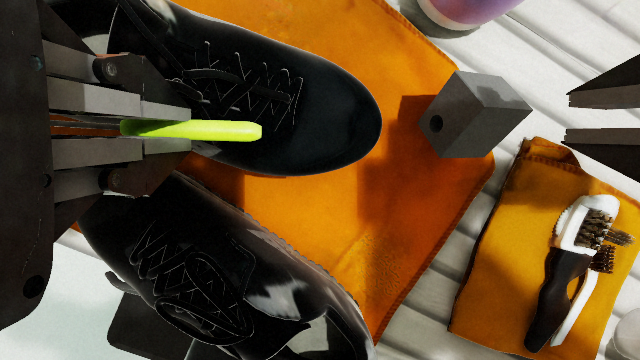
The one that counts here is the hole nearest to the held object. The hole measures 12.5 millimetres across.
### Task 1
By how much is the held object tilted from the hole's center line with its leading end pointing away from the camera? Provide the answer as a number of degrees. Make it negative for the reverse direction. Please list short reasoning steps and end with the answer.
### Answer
If it were straight, the held object would be seen about 75° from end-on
It's seen about 90° from end-on
Its back end leans 90 - 75 = 15° farther from the camera, so its leading end points closer to the camera
Final answer: -15
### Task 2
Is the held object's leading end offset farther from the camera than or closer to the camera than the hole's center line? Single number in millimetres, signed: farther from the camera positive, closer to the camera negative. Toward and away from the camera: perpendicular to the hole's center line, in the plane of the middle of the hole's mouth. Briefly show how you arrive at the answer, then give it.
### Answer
Leading end at [261, 132], hole at [436, 123]
Gap along the axis ≈ 124.3 mm
Pushed straight in, it lands at [443, 135]
Its miss has a component of 8.2 px closer to the camera
Scale that way ≈ 1.12 px/mm
Offset = 8.2 / 1.12 = 7.3 mm
Final answer: -7.3
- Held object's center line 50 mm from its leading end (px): [155, 127]
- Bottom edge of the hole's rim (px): [435, 133]
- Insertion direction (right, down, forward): [0.90, -0.04, 0.43]
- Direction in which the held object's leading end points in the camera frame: [0.98, 0.01, 0.18]
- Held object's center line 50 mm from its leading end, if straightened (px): [149, 129]
